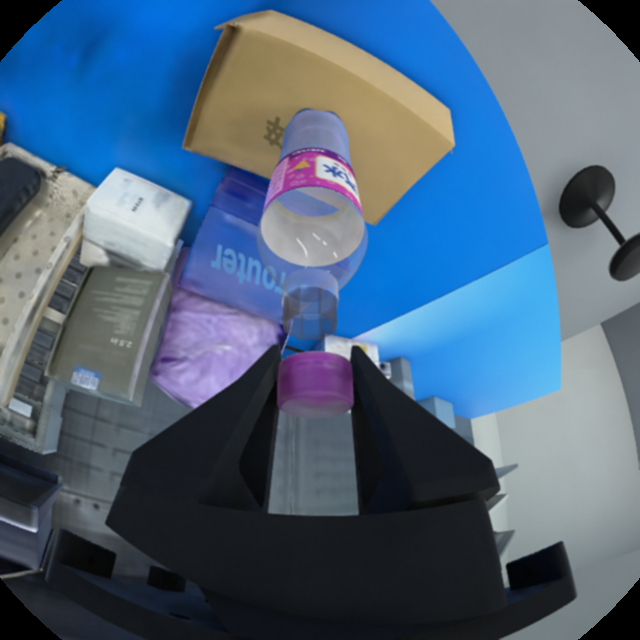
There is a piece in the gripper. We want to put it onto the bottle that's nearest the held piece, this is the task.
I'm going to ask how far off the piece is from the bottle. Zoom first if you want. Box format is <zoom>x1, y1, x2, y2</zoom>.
<zoom>240, 290, 400, 450</zoom>
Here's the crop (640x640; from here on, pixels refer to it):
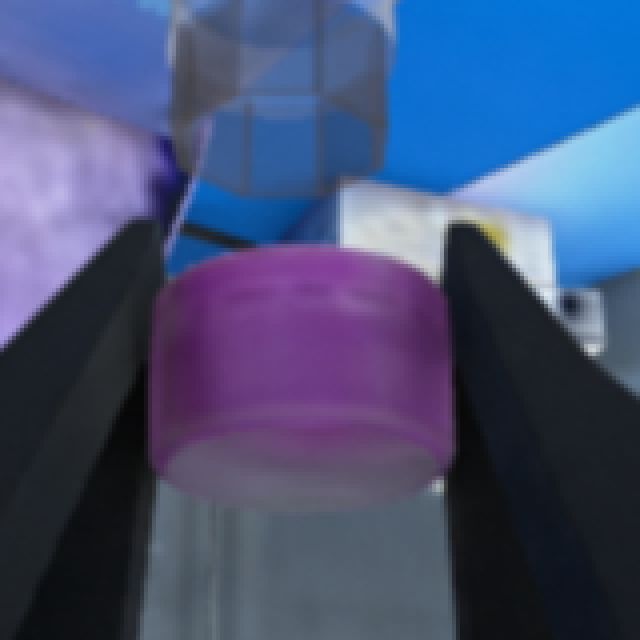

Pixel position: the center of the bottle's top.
(279, 148)

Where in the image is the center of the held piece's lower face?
(300, 316)

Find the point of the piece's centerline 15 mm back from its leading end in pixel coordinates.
(302, 454)

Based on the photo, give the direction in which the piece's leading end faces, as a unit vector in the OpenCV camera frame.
[-0.02, -0.81, 0.59]

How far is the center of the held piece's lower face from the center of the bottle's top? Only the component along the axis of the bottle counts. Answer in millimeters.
18.9 mm

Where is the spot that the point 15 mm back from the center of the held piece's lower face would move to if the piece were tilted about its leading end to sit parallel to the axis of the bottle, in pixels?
(299, 458)

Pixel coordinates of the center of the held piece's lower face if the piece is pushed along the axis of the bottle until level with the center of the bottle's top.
(301, 155)

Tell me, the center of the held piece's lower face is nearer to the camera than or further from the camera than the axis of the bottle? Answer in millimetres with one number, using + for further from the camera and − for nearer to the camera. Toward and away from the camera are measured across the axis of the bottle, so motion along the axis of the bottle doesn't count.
1.6

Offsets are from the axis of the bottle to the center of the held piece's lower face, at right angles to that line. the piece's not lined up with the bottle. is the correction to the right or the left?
to the left

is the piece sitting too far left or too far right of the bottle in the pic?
too far right

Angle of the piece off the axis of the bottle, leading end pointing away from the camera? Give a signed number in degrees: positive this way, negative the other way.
4

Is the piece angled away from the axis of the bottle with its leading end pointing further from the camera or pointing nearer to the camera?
further
